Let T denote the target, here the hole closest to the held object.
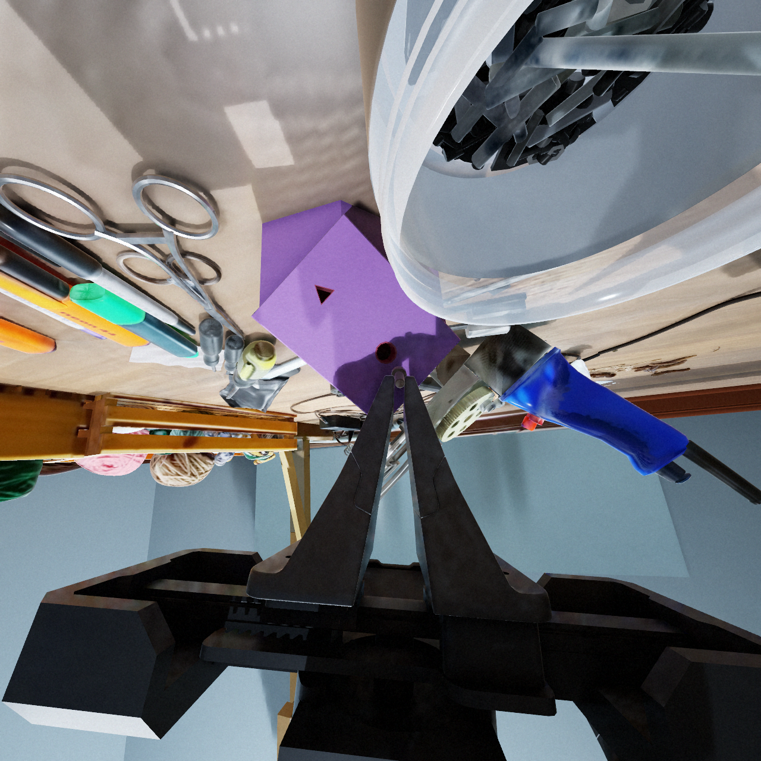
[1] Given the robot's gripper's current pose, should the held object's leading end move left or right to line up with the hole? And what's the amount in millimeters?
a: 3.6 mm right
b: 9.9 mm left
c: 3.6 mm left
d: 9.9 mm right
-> c
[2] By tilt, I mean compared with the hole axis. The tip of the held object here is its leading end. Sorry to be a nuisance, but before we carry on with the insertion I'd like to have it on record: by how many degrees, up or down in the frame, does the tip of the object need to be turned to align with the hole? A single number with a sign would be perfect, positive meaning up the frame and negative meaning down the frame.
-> -6°
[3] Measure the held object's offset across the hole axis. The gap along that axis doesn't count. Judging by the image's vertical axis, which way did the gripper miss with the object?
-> Down
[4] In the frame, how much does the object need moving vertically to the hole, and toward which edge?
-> 8.2 mm, toward the top edge
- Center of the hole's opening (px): (386,352)
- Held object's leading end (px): (398,372)
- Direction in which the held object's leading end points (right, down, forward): [0.03, -0.28, 0.96]
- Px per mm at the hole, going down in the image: 2.1
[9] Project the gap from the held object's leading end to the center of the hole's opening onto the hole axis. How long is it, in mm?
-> Unclear when looking along the axis: probably 7 to 21 mm. A look from the side would settle it.
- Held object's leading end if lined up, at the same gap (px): (391,354)
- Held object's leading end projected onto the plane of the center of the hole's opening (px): (393,369)
